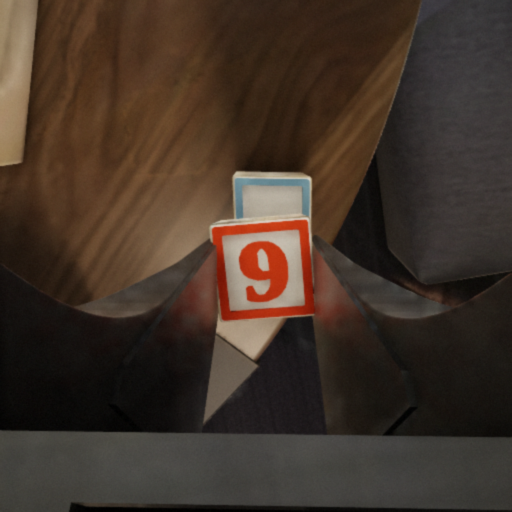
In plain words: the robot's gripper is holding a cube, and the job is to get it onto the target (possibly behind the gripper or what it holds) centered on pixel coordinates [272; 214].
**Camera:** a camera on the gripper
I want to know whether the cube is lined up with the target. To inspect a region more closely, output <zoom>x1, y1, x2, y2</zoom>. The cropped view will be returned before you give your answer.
<zoom>160, 140, 370, 350</zoom>
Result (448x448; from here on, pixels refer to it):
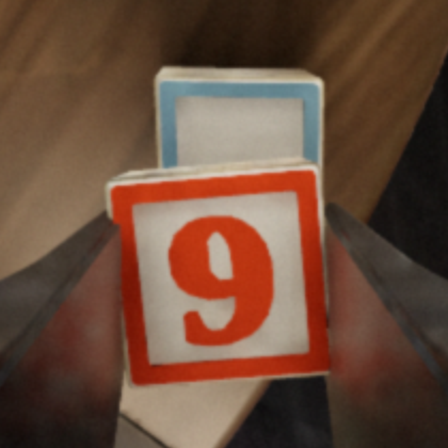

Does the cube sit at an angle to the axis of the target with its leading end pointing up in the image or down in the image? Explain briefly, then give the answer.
Leading end at [223, 252]
20 mm back along its center line: [221, 275]
If it were straight, that would be at [223, 291]
The difference has a component of 15.6 px up in the image
At about 6.45 px/mm, that's 15.6 / 6.45 = 2.4 mm
Its tail end leans asin(2.4 / 20) = 7° that way, so its leading end points down in the image
So: down

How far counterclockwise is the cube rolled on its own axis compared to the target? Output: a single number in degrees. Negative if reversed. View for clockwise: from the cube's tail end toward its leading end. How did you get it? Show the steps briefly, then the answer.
Across its leading end, its midline runs from [136, 260] to [311, 245]
Matched to the target, that would run from [135, 252] to [311, 253]
So it's rolled about 5° counterclockwise
So: 5

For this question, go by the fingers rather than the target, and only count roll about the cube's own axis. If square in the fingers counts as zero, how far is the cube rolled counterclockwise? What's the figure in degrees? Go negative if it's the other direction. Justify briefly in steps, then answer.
Across its leading end, its midline runs from [136, 260] to [311, 245]
Square in the fingers, that would run from [135, 252] to [311, 253]
So it's rolled about 5° counterclockwise
So: 5

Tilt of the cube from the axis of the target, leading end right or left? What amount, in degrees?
right, 1°

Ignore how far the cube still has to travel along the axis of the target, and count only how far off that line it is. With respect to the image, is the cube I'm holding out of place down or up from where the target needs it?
down

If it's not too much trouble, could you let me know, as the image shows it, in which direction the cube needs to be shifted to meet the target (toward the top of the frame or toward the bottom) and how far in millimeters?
Toward the top of the frame, 13.1 mm

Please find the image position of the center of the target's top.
[240, 159]

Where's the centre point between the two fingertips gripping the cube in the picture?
[218, 222]

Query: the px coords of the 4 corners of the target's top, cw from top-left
[158, 80], [323, 80], [318, 234], [161, 233]

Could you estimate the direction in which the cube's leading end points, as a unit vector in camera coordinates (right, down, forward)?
[0.03, -0.16, 0.99]

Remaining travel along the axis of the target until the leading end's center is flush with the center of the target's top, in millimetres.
Can't tell exactly from nearly end-on: about 8 to 26 mm. A side view would settle it.

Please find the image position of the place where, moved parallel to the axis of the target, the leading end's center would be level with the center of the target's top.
[223, 229]
